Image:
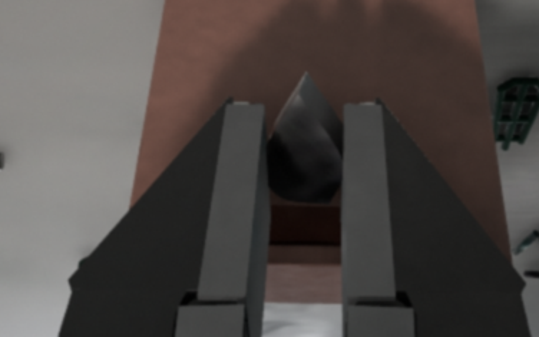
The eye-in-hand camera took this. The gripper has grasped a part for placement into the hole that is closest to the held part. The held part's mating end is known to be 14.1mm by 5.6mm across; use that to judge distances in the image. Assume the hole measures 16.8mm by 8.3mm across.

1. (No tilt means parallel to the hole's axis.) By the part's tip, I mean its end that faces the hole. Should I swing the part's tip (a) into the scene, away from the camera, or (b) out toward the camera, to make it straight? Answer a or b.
a
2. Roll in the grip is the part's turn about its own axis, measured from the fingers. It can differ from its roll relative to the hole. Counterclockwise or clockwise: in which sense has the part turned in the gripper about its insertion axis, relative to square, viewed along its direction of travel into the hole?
Clockwise
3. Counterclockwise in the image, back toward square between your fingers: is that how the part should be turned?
Yes
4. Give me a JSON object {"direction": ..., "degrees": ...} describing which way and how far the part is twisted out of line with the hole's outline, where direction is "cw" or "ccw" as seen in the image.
{"direction": "cw", "degrees": 12}
